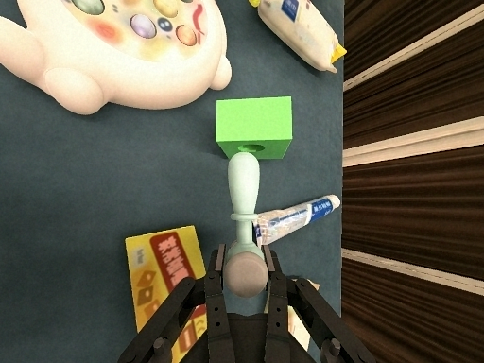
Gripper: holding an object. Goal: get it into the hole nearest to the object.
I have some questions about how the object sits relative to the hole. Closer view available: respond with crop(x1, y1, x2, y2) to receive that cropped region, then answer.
crop(120, 110, 340, 330)
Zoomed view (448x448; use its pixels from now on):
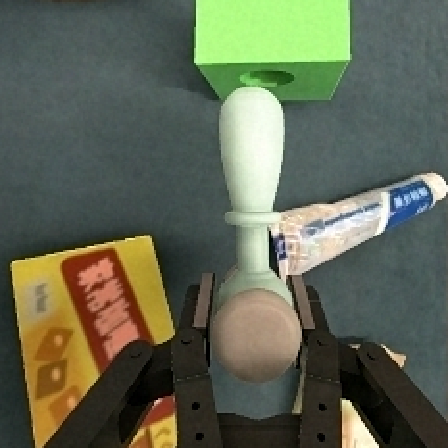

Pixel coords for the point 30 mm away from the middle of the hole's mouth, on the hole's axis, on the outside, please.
[267, 127]

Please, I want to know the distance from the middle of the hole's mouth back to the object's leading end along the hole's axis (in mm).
13.9

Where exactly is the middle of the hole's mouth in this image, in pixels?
[267, 78]

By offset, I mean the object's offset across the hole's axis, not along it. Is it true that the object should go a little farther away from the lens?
Yes

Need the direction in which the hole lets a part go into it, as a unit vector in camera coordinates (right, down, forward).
[0.01, -0.99, 0.12]

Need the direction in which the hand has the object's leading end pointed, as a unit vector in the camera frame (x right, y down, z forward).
[-0.01, -0.99, 0.14]

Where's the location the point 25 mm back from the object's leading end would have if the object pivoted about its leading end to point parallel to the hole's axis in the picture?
[250, 135]

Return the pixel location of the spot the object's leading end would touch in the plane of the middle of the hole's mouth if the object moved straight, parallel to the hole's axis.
[251, 60]

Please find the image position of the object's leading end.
[251, 86]

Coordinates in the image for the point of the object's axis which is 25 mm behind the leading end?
[251, 134]
